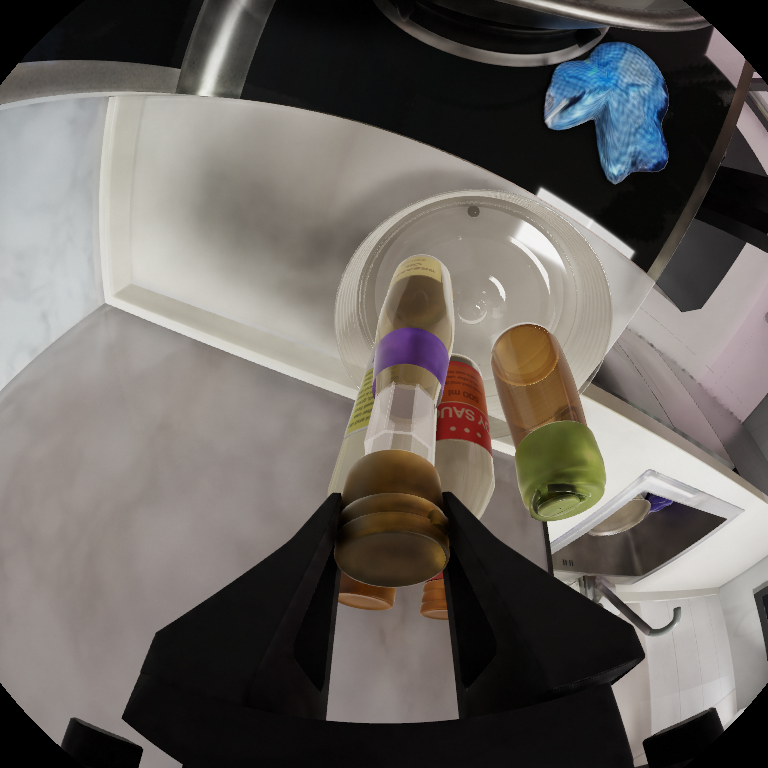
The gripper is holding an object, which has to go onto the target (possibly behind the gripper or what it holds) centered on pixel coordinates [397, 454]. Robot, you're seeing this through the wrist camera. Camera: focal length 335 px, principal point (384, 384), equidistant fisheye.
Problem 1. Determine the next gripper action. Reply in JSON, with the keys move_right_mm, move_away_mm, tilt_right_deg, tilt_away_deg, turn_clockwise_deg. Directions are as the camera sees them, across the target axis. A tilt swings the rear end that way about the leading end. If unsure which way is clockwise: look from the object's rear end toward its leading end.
{"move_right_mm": 0.2, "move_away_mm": 3.2, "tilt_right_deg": -6, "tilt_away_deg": 11, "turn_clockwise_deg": 0}
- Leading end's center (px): (392, 484)
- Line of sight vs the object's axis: 44°
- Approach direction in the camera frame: [0.14, -0.61, 0.78]
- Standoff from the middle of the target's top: 17.3 mm
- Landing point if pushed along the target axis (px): (398, 449)
